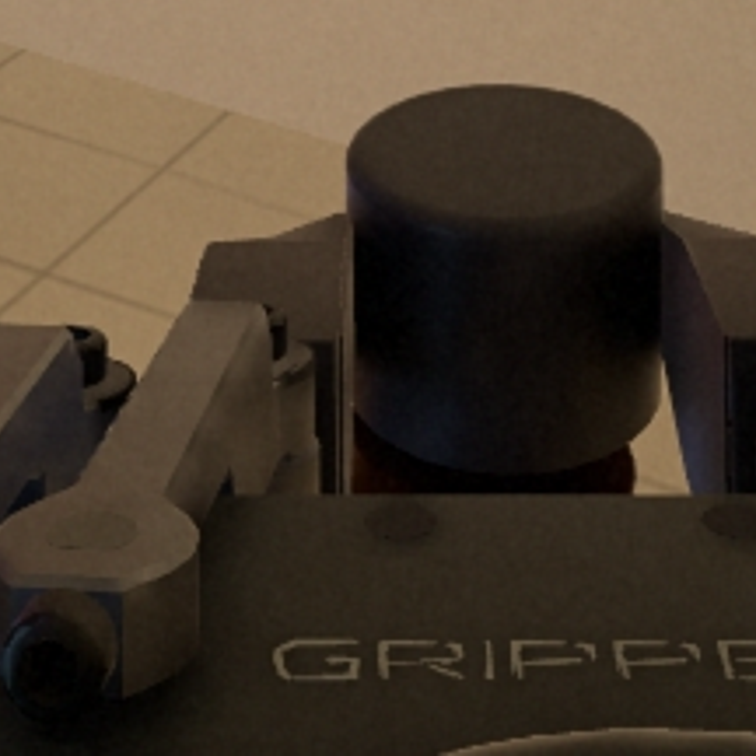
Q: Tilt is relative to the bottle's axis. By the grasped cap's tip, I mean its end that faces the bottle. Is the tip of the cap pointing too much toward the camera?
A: No

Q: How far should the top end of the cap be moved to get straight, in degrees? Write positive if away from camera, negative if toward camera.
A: +3°

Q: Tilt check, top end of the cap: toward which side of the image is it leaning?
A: Left

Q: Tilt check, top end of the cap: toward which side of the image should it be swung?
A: Right

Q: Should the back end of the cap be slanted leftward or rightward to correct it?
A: It should be slanted rightward.

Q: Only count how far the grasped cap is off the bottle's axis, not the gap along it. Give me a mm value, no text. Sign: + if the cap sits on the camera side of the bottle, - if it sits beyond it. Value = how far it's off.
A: -5

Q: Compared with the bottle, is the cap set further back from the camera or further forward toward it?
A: Further back
